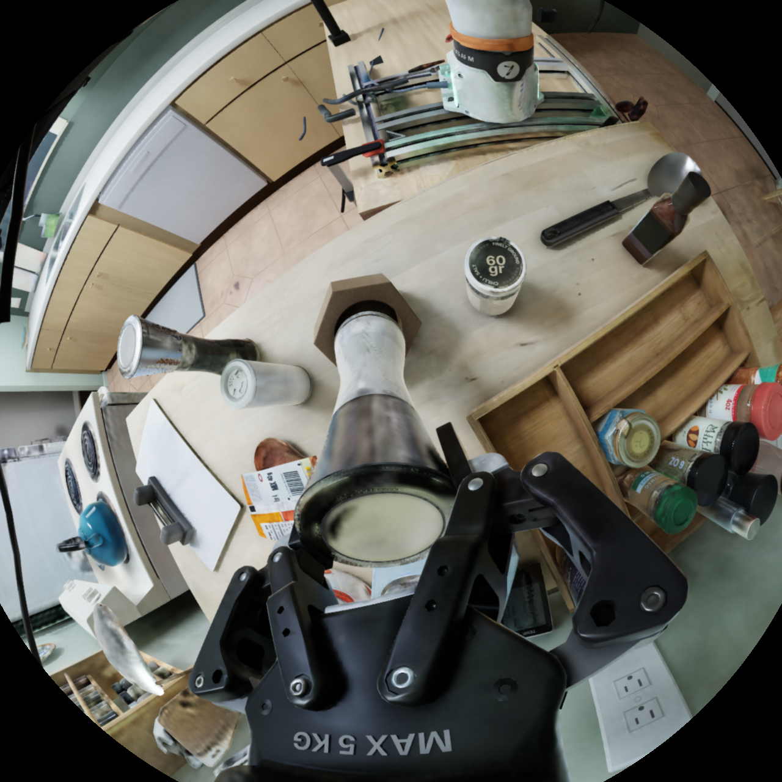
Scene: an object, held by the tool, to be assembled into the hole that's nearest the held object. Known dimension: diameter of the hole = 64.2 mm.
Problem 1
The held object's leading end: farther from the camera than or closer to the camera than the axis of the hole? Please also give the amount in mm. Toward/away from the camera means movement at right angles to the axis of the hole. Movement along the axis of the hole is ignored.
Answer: farther, 4.4 mm
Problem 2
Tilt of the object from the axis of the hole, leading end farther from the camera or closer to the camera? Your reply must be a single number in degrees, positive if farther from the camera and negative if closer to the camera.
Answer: 6
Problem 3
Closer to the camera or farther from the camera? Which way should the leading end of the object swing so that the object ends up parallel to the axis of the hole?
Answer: closer
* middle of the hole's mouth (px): [368, 333]
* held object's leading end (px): [369, 345]
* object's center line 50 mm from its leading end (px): [371, 369]
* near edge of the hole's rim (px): [356, 302]
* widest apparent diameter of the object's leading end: 71 px
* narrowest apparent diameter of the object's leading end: 66 px
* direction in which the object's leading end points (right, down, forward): [-0.08, -0.48, 0.87]
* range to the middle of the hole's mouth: 28.7 cm
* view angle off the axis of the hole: 23°
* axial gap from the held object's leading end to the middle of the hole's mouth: 16.6 mm
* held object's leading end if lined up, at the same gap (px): [371, 340]
